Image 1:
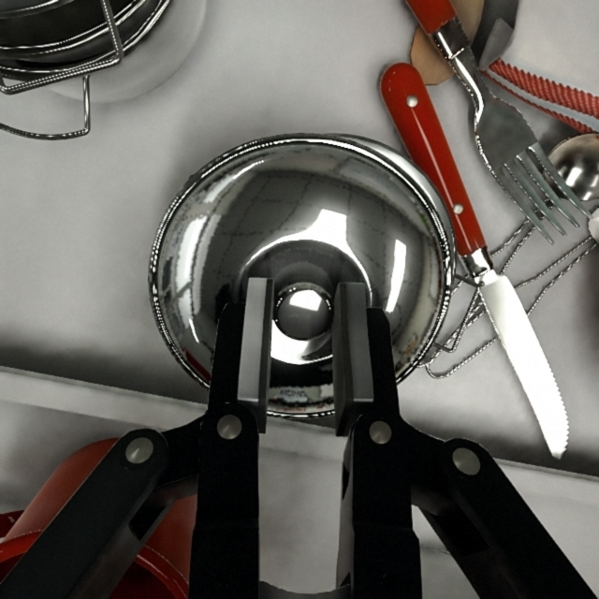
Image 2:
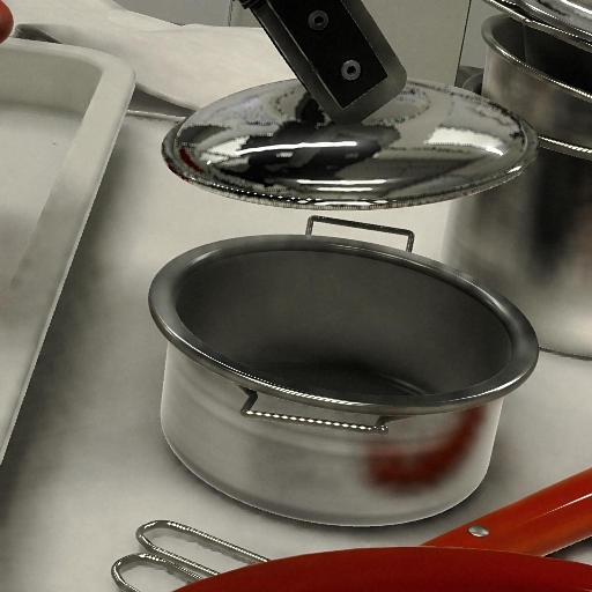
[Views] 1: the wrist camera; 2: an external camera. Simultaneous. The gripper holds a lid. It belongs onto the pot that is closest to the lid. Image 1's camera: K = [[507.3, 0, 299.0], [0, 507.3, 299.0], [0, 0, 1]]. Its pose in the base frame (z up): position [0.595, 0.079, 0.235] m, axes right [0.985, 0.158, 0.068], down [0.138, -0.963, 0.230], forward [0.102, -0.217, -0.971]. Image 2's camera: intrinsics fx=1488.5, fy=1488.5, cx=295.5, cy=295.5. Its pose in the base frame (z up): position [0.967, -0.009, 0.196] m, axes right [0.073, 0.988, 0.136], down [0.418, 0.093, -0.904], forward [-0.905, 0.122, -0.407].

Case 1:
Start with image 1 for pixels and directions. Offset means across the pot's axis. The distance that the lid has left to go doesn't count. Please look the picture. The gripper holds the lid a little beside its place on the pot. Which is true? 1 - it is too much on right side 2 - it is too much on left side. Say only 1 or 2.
2
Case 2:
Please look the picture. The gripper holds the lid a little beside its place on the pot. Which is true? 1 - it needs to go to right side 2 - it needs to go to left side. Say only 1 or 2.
1
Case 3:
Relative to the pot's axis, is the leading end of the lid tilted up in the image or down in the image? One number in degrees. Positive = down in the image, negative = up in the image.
-9
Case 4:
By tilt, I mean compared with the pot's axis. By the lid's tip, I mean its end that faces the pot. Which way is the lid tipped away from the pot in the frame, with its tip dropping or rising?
rising
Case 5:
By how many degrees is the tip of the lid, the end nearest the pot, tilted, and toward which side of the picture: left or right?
2° to the right
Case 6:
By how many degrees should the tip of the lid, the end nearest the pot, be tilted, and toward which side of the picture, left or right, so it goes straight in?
2° to the left
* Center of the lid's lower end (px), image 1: [301, 290]
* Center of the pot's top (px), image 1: [332, 266]
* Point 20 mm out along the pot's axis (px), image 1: [340, 276]
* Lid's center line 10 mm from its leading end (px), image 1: [302, 302]
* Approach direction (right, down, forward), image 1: [-0.07, -0.23, 0.97]
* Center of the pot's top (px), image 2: [345, 309]
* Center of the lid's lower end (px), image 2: [349, 146]
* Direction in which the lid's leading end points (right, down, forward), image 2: [0.03, 0.91, 0.41]
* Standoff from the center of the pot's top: 39 mm
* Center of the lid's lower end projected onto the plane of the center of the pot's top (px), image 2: [327, 284]
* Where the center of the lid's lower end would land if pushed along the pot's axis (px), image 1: [294, 269]
